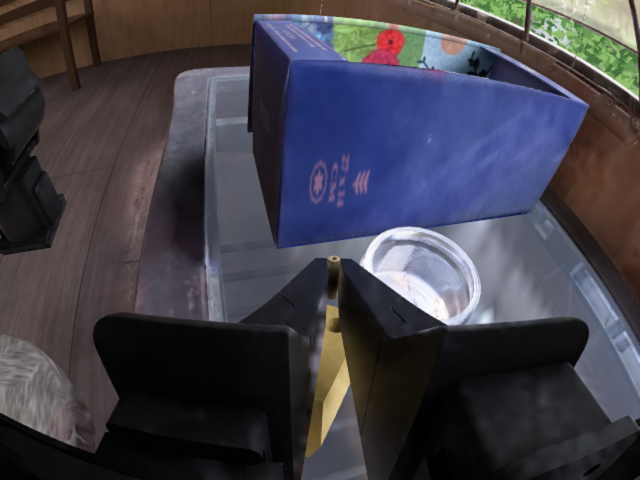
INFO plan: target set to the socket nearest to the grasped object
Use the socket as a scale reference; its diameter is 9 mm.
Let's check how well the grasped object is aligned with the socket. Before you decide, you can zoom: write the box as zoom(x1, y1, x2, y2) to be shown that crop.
zoom(240, 230, 400, 390)
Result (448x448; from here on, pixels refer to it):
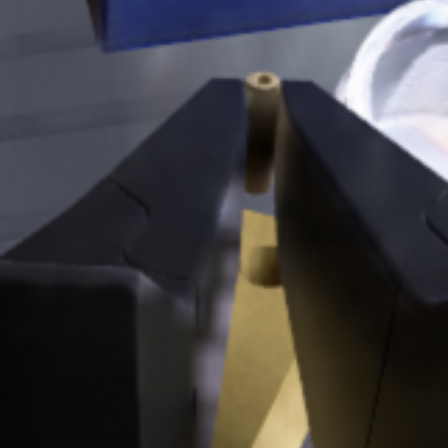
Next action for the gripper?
Move the grasped object 2 mm right and 6 mm farther from the camera. Then guide it straight in.
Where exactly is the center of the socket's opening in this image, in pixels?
x=269, y=266
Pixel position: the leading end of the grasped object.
x=255, y=186
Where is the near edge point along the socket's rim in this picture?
x=268, y=287
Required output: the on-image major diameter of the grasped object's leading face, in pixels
33 px
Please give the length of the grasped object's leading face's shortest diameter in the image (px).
20 px
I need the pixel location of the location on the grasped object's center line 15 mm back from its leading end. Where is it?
x=262, y=83
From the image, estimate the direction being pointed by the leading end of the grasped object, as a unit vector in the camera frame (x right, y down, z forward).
[-0.04, 0.89, 0.46]
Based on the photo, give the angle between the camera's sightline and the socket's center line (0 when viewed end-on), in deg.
49°
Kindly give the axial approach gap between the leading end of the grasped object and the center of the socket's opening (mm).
18 mm
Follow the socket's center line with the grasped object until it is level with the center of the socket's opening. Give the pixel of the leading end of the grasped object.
x=250, y=292
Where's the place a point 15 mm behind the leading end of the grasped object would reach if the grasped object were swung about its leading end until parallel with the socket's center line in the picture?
x=261, y=82
